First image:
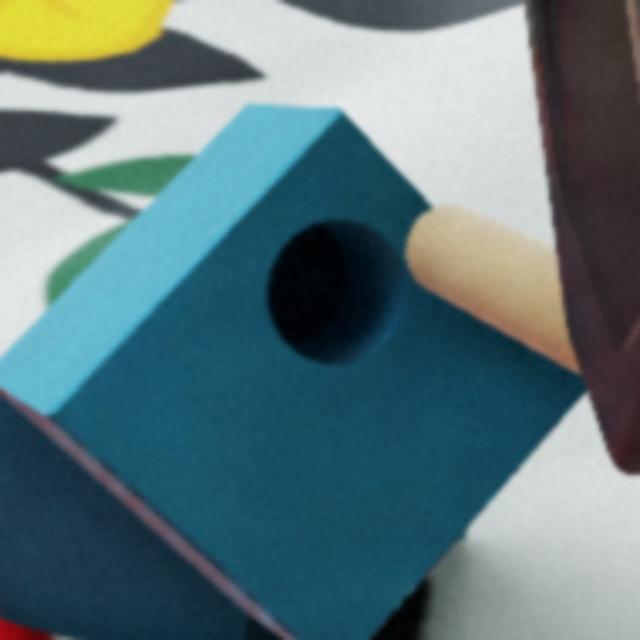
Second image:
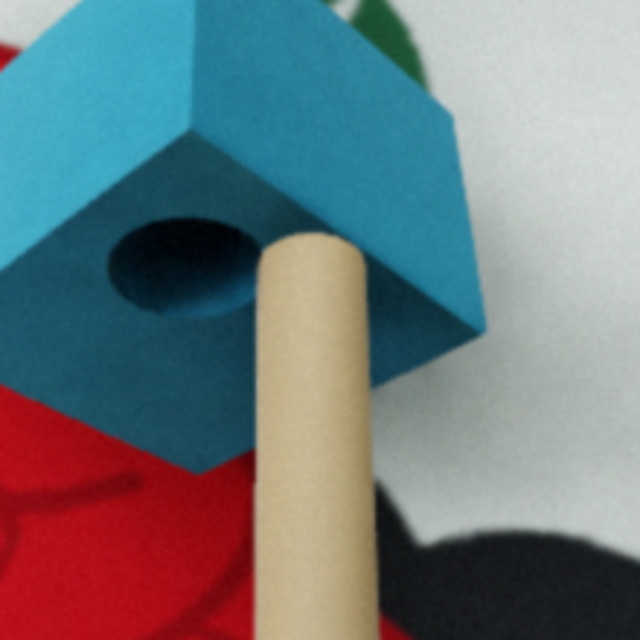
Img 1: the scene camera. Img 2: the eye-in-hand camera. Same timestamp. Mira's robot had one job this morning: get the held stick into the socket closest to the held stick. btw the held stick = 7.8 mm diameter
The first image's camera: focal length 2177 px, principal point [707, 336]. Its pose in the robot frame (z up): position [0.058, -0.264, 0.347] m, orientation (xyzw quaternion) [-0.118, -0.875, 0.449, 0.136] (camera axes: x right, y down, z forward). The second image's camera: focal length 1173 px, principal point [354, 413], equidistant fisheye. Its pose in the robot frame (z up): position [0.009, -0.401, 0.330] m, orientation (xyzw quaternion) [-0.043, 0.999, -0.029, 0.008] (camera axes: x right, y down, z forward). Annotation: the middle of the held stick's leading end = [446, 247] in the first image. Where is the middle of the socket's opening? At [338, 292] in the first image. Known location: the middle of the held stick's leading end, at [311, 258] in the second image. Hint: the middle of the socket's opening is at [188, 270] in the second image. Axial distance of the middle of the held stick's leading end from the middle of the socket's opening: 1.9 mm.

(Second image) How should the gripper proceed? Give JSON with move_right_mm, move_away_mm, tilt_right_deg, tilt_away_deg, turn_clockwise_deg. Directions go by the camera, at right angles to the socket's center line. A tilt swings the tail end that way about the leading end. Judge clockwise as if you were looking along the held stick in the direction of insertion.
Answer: {"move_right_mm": -9.1, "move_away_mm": 3.5, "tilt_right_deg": 2, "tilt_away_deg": -6, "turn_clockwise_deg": 0}
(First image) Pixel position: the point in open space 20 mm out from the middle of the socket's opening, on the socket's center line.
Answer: [426, 315]
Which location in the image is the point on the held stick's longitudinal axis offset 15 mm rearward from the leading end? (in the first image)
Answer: [513, 281]
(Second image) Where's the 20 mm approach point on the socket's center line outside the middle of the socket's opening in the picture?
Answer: [185, 508]
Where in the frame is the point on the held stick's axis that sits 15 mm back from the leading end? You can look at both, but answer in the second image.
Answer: [313, 449]
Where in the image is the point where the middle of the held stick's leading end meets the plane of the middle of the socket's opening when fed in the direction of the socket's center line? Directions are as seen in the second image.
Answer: [310, 239]
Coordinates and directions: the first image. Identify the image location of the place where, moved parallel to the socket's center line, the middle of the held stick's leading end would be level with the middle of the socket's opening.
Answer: [438, 246]
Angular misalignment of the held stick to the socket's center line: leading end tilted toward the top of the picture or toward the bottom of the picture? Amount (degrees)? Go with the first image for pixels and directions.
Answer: 6° up
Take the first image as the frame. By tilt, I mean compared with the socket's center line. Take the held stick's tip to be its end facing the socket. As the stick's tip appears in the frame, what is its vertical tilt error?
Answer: Tip tilted up
